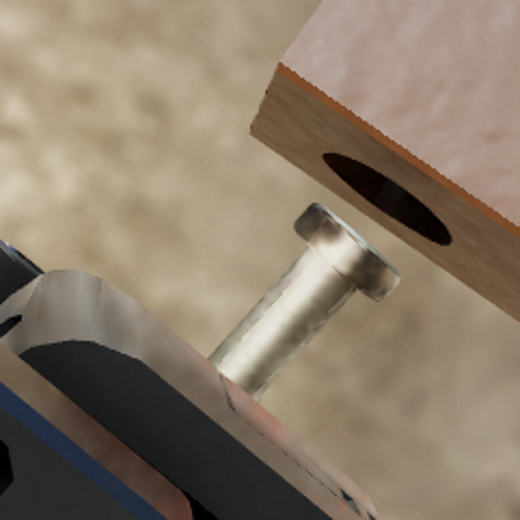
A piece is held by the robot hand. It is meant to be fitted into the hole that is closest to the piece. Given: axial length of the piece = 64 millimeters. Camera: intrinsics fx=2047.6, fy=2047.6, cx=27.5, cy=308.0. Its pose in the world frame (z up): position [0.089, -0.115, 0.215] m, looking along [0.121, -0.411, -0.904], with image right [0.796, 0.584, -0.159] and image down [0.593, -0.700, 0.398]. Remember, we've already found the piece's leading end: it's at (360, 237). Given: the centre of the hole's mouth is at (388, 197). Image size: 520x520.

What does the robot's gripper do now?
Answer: Swing the piece's tail end 7 degrees right and 15 degrees toward the camera, pivoting on its leading end. Then push it straight in.
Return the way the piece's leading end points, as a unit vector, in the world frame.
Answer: [0.06, 0.97, -0.24]
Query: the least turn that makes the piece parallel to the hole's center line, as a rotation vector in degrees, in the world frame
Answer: [-16, 2, 3]
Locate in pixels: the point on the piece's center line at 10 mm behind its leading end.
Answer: (277, 329)
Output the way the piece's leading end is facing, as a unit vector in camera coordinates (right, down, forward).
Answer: [0.65, -0.74, -0.17]
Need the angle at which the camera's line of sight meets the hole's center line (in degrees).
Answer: 76
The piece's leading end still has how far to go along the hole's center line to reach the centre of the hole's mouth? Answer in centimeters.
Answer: 0.4 cm
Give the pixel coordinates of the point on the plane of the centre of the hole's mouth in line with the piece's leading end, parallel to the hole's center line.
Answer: (388, 197)
